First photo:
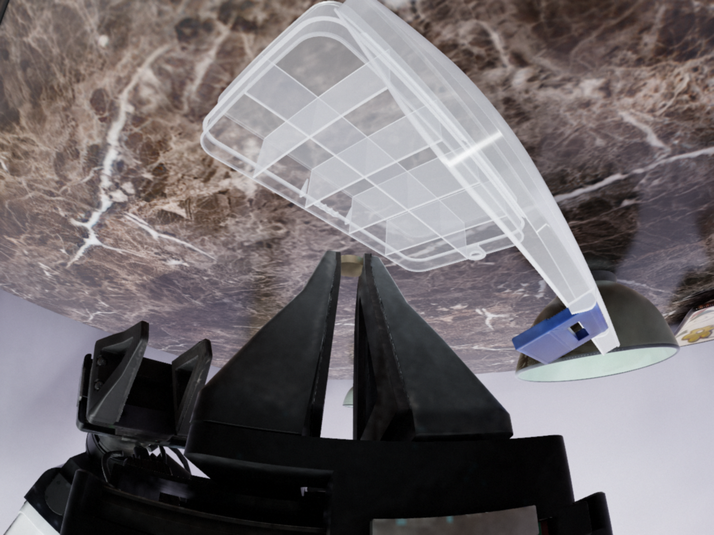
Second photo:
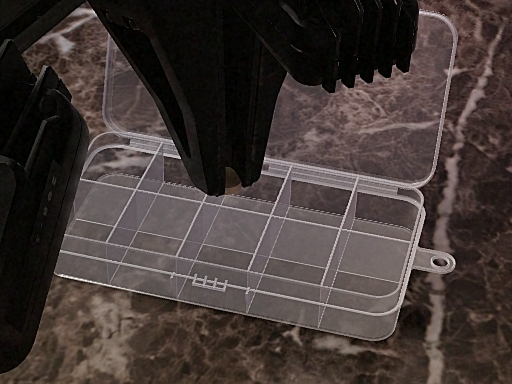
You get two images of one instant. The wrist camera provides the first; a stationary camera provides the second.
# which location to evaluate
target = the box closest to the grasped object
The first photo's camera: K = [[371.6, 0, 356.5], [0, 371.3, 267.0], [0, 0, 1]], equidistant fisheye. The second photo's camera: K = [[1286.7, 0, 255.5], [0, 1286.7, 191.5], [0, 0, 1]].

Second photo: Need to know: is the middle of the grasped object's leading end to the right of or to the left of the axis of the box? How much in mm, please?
left, 0.2 mm
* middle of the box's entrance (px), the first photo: (355, 209)
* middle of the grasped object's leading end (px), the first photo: (351, 258)
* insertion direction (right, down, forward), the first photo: [0.06, -0.91, 0.42]
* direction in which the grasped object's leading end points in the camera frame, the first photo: [0.06, -0.90, 0.43]
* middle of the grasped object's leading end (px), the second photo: (224, 187)
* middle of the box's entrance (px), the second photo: (224, 236)
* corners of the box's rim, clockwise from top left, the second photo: (203, 203), (269, 215), (246, 270), (177, 256)
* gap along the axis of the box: 21.3 mm
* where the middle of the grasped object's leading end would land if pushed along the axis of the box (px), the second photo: (224, 236)
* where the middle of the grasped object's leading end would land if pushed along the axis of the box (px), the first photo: (354, 209)
